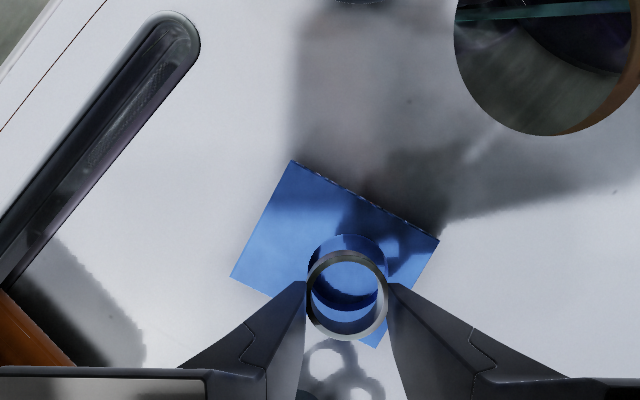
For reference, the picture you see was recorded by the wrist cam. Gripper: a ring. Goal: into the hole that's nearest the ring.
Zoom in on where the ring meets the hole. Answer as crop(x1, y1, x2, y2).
crop(250, 140, 450, 340)
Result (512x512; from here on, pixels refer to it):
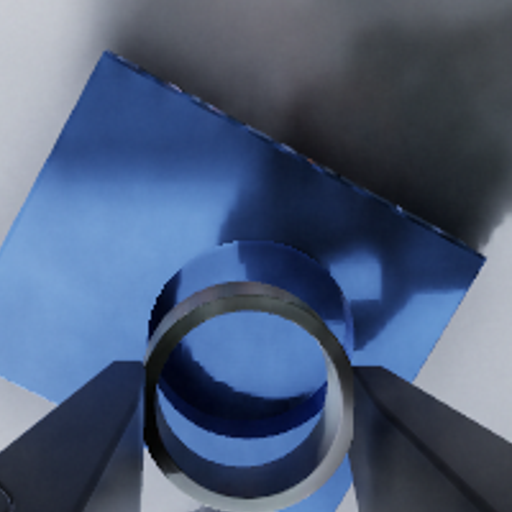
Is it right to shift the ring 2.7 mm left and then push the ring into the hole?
No. That move goes the wrong way. Swing the ring's back end 8° farther from the camera, pivoting on its leading end. Move the ring 2.7 mm right. Then guide it straight in.
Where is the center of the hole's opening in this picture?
(251, 341)
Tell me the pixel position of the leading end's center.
(242, 381)
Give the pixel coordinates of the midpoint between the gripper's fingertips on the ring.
(229, 403)
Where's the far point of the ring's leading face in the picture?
(269, 478)
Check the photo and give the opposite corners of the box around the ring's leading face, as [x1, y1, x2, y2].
[141, 280, 342, 481]
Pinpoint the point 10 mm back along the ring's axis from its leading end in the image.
(248, 404)
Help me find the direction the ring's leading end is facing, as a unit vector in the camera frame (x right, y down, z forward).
[0.00, -0.01, 1.00]
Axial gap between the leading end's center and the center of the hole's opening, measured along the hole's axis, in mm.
13.4 mm
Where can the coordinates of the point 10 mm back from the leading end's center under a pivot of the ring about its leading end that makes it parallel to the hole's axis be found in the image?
(250, 414)
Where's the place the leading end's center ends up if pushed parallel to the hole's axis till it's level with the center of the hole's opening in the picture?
(233, 345)
